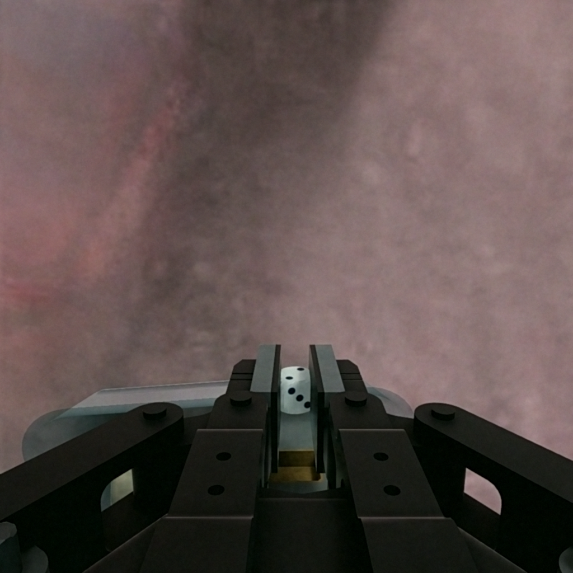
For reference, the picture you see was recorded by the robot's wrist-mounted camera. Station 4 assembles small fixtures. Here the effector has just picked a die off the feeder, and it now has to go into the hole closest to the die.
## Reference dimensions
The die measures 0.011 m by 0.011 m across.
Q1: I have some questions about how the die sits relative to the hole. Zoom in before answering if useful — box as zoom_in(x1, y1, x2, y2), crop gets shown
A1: zoom_in(150, 320, 380, 550)
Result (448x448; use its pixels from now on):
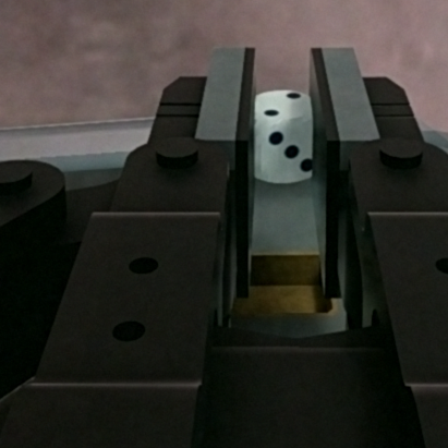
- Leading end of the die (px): (282, 167)
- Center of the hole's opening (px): (281, 282)
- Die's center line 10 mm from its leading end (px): (282, 109)
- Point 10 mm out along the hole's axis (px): (282, 232)
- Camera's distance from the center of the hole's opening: 18.5 cm
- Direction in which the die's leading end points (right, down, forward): [0.00, 0.96, 0.27]
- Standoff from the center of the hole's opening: 27.8 mm
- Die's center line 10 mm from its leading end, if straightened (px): (283, 110)
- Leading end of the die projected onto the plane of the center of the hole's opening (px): (280, 315)

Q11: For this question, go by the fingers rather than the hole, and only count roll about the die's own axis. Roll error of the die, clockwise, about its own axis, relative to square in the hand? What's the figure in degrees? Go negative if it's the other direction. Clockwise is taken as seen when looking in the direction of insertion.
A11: -14

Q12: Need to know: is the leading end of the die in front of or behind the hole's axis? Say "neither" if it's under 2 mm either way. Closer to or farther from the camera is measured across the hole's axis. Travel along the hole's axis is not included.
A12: In front

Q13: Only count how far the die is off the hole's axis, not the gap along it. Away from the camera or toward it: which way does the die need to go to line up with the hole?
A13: away

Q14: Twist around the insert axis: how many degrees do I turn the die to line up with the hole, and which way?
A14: 12°, clockwise

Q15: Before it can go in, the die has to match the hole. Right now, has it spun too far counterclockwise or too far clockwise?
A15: counterclockwise

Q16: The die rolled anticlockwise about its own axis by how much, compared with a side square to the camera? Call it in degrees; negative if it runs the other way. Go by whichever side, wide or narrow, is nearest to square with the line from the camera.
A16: 15
